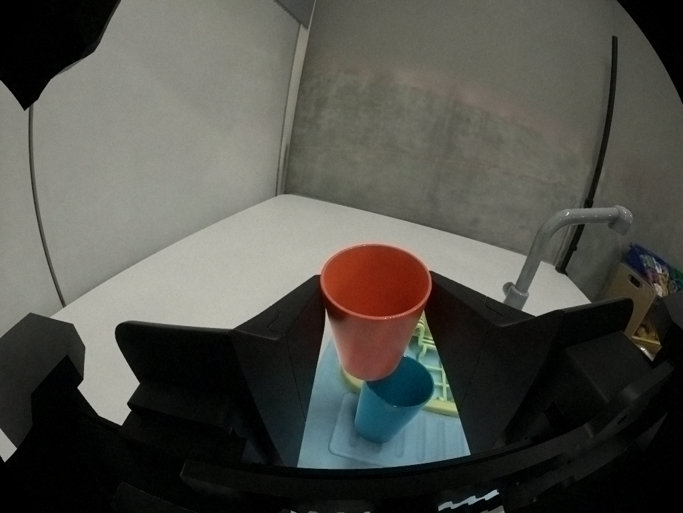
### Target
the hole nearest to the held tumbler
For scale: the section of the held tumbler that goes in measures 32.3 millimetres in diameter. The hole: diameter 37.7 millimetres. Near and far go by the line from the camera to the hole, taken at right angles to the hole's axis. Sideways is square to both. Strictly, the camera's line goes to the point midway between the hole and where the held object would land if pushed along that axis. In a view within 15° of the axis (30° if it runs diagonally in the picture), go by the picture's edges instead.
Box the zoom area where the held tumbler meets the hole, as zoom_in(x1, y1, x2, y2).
zoom_in(230, 200, 500, 470)
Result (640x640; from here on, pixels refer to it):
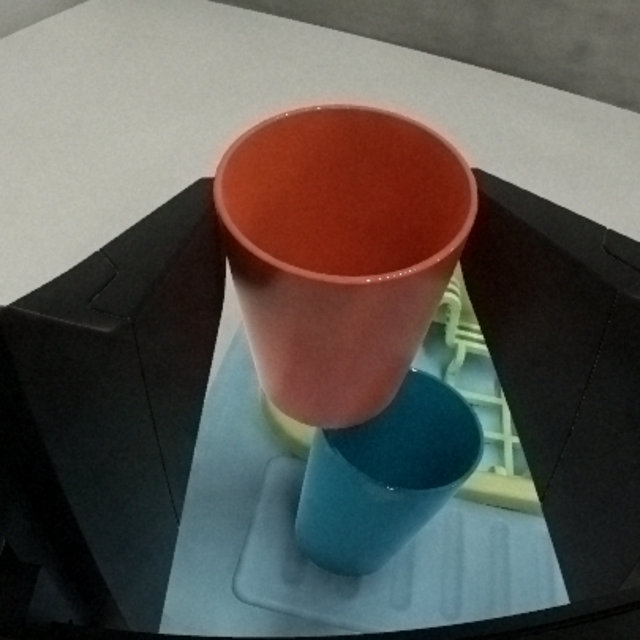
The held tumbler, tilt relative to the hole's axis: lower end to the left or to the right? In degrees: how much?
right, 5 degrees
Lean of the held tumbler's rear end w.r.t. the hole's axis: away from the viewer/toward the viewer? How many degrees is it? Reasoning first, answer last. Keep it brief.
If it were straight, the held tumbler would be seen about 46° from end-on
It's seen about 32° from end-on
Its rear end leans 46 - 32 = 14° toward the viewer, so its lower end points away from the viewer
Answer: toward, 14 degrees
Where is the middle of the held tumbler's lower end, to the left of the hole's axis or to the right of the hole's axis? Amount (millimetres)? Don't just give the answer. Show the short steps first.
Lower end at (330, 366), hole at (404, 423)
Gap along the axis ≈ 16.7 mm
Pushed straight in, it lands at (313, 415)
Its miss has a component of 87.1 px to the left
Scale that way ≈ 4.28 px/mm
Offset = 87.1 / 4.28 = 20.4 mm
Answer: left, 20.4 mm
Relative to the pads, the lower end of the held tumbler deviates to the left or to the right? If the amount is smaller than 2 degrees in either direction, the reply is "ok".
ok
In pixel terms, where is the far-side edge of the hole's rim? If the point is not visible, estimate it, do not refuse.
(421, 372)
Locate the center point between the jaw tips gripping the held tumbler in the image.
(335, 202)
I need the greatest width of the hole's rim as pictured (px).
160 px
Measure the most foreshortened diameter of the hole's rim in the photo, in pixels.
115 px
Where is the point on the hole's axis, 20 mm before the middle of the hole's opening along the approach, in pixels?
(431, 365)
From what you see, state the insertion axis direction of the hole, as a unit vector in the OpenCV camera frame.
[-0.17, 0.89, 0.42]
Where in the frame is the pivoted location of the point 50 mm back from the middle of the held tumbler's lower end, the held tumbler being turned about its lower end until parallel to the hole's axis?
(394, 161)
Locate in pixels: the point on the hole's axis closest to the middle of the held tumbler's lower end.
(427, 375)
